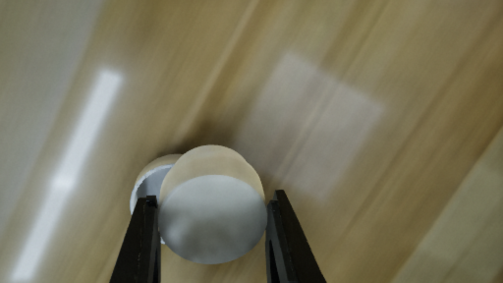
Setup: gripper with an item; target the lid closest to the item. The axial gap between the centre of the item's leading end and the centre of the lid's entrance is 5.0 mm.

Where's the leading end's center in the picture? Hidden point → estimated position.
(211, 181)
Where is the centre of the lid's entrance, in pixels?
(176, 206)
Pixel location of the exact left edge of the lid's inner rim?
(133, 205)
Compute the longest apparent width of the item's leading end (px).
82 px
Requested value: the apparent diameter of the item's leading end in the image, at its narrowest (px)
70 px
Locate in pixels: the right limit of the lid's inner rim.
(218, 206)
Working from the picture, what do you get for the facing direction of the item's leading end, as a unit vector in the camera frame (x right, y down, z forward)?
[-0.11, -0.43, 0.89]
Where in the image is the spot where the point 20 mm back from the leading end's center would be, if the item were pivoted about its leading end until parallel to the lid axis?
(213, 208)
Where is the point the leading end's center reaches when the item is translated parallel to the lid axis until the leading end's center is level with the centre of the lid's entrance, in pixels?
(211, 176)
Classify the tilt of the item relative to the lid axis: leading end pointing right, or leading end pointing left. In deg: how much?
0°
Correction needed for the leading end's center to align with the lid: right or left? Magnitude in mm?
left, 12 mm
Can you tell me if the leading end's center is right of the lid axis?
yes
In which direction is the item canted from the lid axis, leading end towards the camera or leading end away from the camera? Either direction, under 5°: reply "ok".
towards
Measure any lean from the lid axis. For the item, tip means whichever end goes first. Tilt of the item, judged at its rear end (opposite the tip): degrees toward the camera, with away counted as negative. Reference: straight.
-7°
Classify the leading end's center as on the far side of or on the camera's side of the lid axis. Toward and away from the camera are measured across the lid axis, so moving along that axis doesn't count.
camera's side
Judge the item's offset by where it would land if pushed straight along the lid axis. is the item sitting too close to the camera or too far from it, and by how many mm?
too close to the camera, 12 mm
